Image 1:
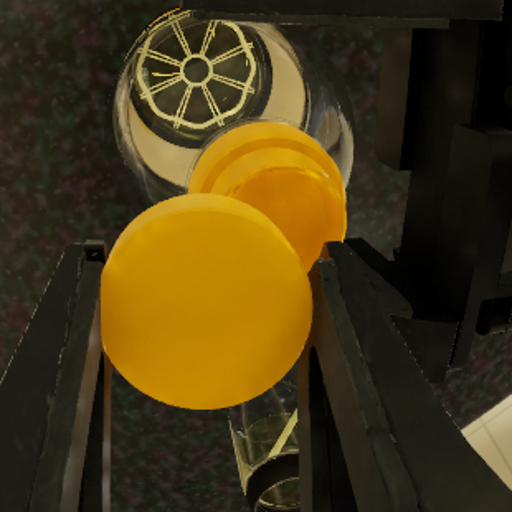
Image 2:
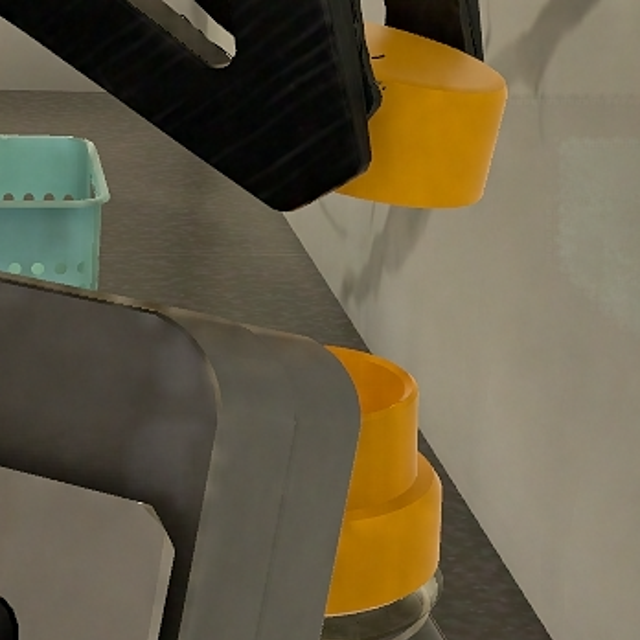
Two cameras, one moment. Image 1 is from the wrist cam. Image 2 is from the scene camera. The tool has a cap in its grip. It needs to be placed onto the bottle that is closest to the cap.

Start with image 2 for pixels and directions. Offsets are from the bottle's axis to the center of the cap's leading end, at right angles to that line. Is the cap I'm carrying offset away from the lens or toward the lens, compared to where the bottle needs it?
It's offset away from the lens.

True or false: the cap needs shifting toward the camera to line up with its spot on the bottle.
True

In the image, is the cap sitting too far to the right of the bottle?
Yes

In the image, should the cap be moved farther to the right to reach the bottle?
No

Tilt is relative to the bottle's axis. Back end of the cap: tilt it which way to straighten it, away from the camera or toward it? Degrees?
Away from the camera, 2°

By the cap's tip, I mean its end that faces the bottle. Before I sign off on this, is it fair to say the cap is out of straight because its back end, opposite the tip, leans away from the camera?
No

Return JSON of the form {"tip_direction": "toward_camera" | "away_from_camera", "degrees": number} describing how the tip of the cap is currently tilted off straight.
{"tip_direction": "away_from_camera", "degrees": 2}

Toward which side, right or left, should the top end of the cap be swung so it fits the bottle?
left

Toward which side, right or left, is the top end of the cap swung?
right

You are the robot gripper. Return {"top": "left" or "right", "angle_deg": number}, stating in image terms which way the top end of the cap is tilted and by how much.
{"top": "right", "angle_deg": 10}
